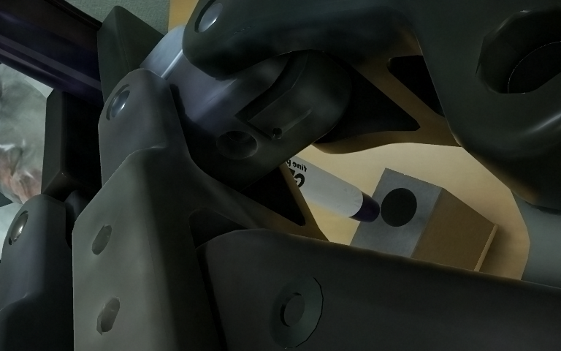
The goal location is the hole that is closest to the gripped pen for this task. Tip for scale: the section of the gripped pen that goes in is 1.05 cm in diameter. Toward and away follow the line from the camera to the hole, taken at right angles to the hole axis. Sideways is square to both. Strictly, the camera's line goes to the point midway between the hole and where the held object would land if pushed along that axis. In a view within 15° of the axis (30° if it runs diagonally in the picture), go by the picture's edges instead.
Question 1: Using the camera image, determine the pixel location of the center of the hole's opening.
(398, 207)

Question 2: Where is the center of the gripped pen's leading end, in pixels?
(372, 212)

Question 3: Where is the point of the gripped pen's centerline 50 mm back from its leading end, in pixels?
(279, 166)

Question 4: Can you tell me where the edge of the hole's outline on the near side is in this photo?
(414, 215)

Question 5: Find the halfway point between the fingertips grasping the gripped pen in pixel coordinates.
(127, 79)

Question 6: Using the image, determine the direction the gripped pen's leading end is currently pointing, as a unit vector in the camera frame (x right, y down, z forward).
[0.63, 0.30, 0.71]

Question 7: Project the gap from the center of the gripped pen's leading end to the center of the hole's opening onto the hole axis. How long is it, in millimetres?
9 mm

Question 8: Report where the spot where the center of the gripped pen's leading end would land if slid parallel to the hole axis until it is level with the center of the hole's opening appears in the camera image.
(386, 219)

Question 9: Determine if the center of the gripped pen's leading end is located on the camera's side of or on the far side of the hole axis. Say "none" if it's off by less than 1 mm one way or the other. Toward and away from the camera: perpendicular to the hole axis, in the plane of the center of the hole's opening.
Far side

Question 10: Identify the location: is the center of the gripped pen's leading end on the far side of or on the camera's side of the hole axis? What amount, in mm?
Far side, 2 mm

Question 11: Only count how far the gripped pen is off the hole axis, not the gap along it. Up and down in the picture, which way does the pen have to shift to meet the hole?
Up

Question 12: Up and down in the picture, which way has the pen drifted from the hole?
Down

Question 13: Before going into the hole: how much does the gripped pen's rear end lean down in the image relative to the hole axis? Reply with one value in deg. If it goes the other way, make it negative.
1

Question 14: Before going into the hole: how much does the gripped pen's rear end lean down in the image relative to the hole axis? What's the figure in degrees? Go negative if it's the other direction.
1

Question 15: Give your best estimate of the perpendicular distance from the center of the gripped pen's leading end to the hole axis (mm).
6 mm
